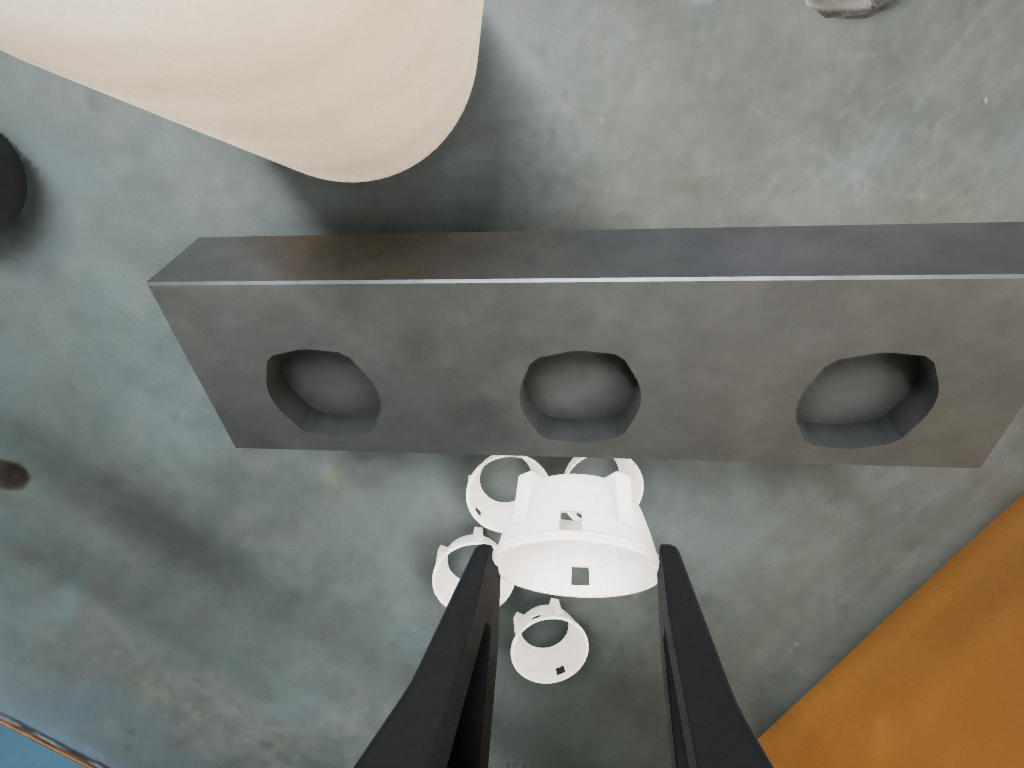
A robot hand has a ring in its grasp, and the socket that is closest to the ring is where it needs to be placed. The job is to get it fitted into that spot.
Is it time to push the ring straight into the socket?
No. Tilt the ring's back end 14° nearer to the camera, pivoting on its leading end. Then push it straight in.
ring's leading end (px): (577, 500)
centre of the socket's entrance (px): (579, 399)
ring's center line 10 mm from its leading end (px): (576, 539)
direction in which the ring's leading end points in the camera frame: [0.09, -0.80, 0.59]
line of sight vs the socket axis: 41°
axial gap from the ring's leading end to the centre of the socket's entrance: 37 mm
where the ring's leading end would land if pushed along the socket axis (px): (578, 400)
